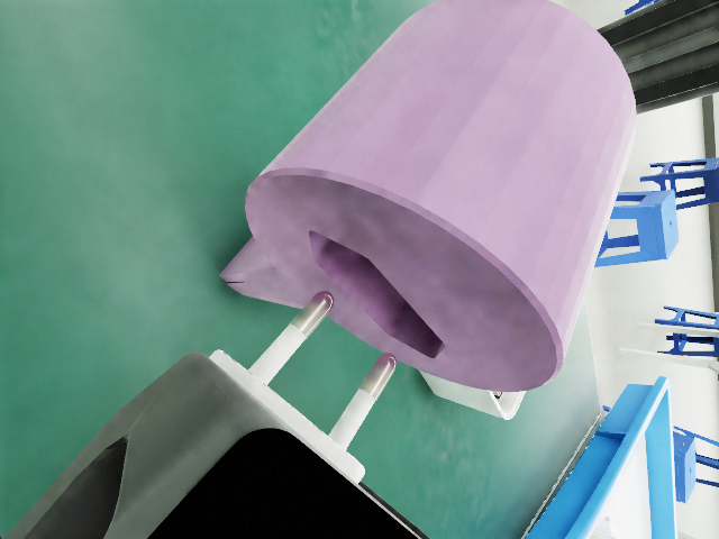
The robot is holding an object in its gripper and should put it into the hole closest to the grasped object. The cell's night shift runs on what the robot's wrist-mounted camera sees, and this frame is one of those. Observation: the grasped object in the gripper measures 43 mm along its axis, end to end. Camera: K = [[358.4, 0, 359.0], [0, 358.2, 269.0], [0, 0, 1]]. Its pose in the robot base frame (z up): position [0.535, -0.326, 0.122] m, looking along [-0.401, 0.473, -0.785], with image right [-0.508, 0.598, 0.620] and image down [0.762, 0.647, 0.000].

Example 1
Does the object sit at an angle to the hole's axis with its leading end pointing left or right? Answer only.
Right

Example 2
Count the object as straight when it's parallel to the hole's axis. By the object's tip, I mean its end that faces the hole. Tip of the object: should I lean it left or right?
Left.

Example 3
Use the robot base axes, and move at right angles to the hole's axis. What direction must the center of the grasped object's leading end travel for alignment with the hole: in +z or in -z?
+z

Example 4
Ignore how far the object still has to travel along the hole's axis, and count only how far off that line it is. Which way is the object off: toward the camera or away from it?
Away from the camera, 8.5 mm.

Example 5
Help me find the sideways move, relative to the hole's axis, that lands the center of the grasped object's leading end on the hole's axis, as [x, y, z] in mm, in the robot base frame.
[0.0, -4.7, 7.2]

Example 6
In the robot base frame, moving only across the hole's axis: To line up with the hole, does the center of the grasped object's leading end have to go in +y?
No

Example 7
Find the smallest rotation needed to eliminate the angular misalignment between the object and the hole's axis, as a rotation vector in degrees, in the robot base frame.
[0, -2, 5]

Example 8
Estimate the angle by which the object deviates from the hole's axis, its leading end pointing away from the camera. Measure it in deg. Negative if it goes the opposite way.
2

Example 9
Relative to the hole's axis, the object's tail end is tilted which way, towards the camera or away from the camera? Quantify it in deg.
2° towards

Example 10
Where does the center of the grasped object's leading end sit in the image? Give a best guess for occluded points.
(362, 325)

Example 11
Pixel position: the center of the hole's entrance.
(379, 303)

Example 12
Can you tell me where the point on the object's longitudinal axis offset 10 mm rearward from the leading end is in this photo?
(330, 368)

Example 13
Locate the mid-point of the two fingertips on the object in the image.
(252, 448)

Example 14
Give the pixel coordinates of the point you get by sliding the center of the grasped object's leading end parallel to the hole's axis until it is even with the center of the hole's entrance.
(368, 315)

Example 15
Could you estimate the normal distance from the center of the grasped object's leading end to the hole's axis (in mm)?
8.6
